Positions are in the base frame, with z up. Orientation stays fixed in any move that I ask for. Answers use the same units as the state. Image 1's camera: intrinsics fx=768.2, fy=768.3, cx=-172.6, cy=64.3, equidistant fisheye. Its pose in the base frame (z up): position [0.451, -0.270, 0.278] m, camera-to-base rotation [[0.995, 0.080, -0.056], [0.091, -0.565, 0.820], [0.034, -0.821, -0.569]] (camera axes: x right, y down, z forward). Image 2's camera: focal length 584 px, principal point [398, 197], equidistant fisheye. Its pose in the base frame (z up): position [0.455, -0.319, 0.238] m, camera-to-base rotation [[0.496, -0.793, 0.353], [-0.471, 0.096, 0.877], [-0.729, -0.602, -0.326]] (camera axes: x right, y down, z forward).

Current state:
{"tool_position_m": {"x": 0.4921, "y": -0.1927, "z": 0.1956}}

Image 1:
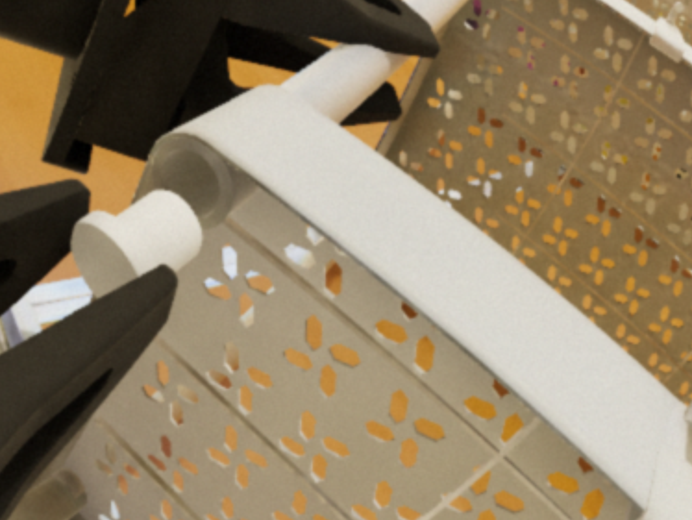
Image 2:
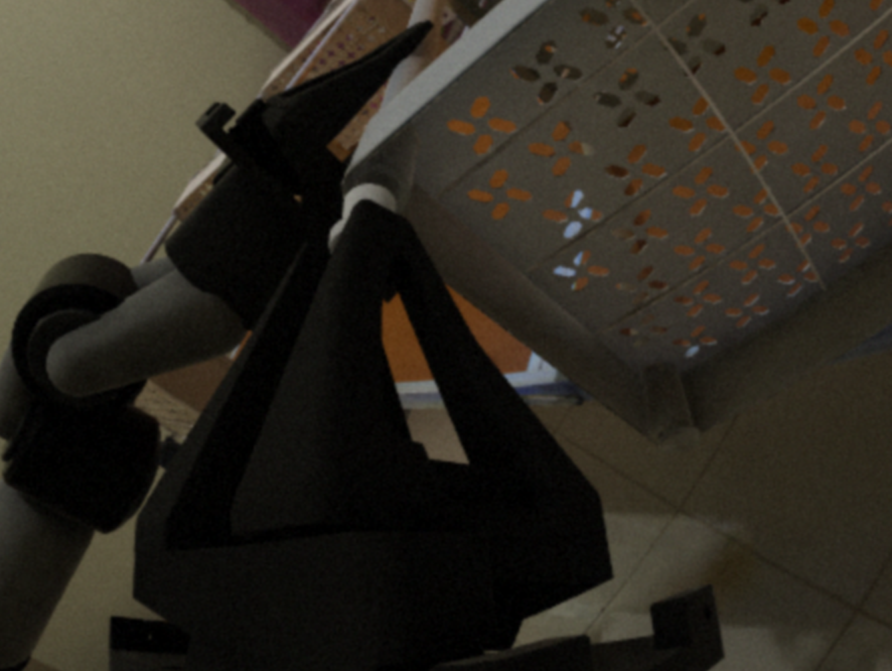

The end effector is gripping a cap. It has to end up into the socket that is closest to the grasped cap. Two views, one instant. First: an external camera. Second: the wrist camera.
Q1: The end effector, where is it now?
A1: {"x": 0.4921, "y": -0.1927, "z": 0.1956}
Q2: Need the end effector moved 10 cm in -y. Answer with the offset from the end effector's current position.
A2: {"x": 0.0000, "y": -0.1000, "z": 0.0000}
